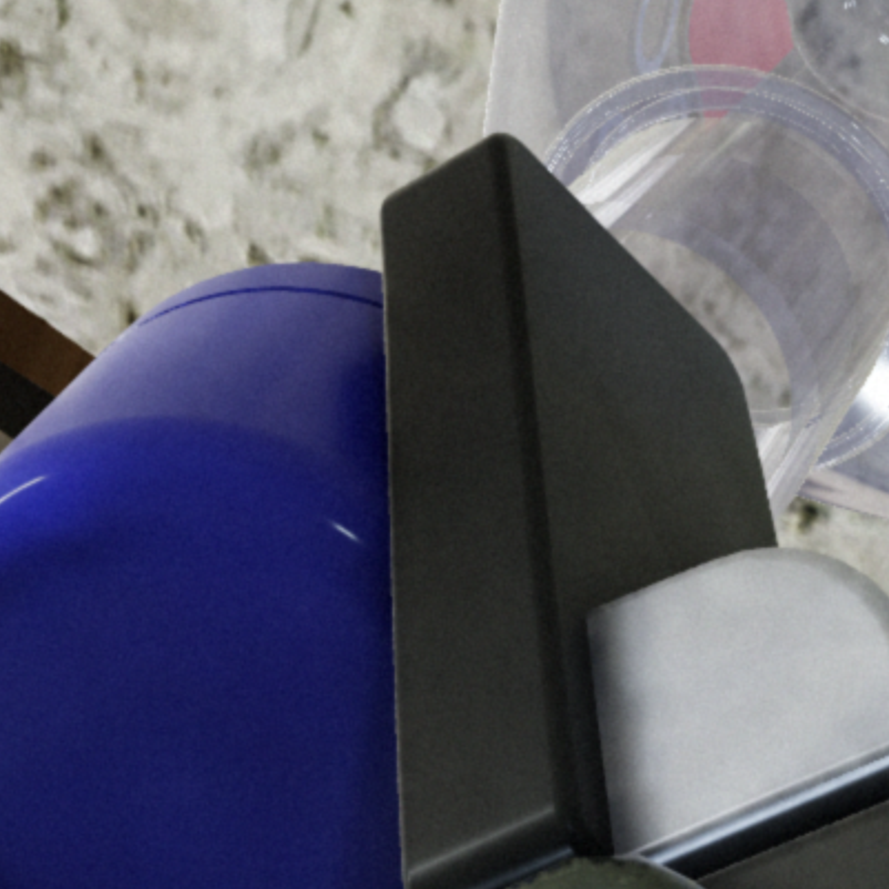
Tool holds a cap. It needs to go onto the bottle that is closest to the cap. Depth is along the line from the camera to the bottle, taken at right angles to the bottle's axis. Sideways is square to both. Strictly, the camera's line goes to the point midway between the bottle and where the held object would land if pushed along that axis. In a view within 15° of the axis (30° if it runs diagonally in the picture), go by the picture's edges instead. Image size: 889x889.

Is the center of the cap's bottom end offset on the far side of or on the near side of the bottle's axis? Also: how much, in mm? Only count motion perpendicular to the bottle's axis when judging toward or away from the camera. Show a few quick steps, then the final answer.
Leading end at (337, 544), bottle at (629, 386)
Gap along the axis ≈ 32.6 mm
Pushed straight on, it lands at (564, 320)
Its miss has a component of 2.8 px to the near side
Scale that way ≈ 13.17 px/mm
Offset = 2.8 / 13.17 = 0.2 mm
So: 0.2 mm to the near side

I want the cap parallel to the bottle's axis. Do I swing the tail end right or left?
Left

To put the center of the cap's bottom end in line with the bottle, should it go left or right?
Right

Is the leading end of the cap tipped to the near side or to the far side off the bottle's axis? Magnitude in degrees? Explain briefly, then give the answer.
Leading end at (337, 544)
20 mm back along its center line: (201, 758)
If it were straight, that would be at (126, 752)
The difference has a component of 43.6 px to the near side
At about 16.73 px/mm, that's 43.6 / 16.73 = 2.6 mm
Its tail end leans asin(2.6 / 20) = 7° that way, so its leading end points to the far side
So: 7 deg to the far side
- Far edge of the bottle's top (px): (517, 502)
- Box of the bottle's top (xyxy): [452, 202, 821, 560]
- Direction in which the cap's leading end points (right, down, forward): [0.25, -0.28, 0.93]
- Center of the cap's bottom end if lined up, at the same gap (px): (418, 629)
